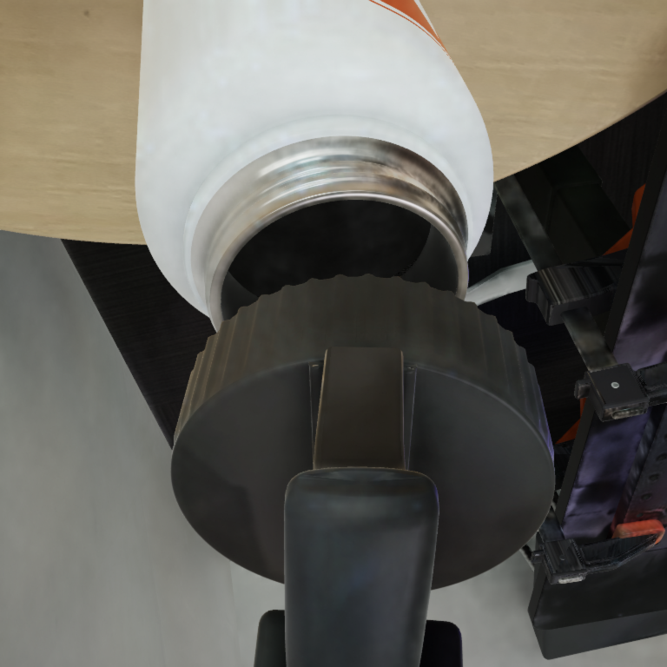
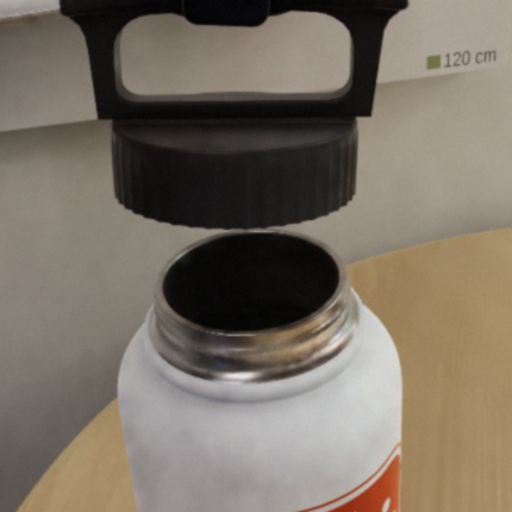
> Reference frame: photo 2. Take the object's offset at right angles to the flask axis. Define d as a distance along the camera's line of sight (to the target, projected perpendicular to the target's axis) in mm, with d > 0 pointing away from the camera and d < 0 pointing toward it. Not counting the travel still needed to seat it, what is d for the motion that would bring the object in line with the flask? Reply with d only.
-0.7
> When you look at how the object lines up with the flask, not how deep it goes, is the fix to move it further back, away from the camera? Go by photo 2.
No
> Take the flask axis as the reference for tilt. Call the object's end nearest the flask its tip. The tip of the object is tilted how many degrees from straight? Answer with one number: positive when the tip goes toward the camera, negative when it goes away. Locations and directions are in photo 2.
+11°
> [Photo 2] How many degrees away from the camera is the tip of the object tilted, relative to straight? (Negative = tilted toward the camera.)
-11°
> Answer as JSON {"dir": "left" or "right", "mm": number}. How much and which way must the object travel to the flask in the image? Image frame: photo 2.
{"dir": "right", "mm": 2.2}
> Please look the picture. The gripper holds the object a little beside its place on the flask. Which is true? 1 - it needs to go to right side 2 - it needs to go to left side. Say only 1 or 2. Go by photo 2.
1
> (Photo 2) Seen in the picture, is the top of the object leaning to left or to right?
right
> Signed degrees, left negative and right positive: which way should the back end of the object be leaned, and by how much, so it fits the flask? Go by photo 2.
-4°
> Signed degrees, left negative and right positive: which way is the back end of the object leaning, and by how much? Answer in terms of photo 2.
+4°
